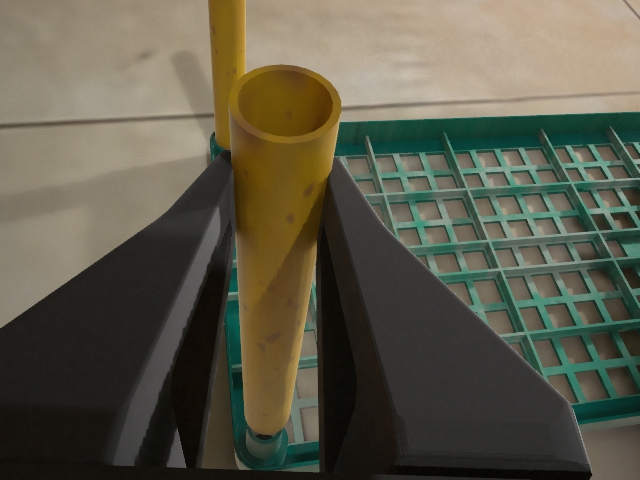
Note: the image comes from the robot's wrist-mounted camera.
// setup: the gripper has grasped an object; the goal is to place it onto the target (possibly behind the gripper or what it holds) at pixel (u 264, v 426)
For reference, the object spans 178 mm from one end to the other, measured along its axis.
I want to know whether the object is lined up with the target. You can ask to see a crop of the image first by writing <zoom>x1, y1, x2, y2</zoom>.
<zoom>200, 340, 330, 470</zoom>
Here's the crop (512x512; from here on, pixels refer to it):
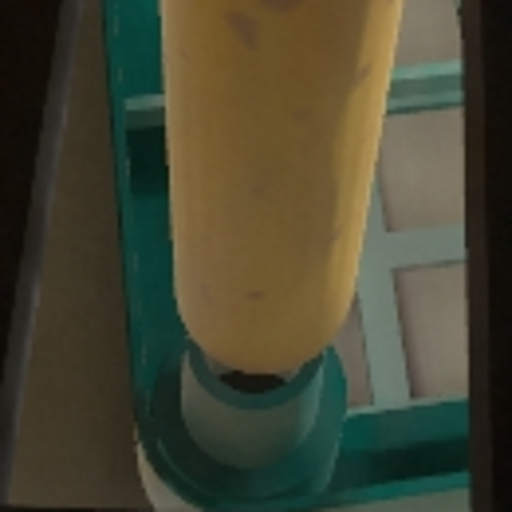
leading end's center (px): [264, 283]
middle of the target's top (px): [255, 339]
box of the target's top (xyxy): [186, 271, 326, 410]
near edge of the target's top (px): [248, 411]
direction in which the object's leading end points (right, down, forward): [-0.10, 0.55, 0.83]
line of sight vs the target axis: 17°
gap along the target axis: 4.9 mm
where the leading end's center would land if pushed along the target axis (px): [263, 297]
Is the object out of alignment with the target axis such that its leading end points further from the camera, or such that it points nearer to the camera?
further
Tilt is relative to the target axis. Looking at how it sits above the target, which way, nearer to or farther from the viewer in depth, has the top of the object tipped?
Toward the viewer
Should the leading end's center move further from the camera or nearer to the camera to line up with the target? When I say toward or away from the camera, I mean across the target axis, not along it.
nearer
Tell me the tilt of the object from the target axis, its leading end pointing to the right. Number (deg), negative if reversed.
1
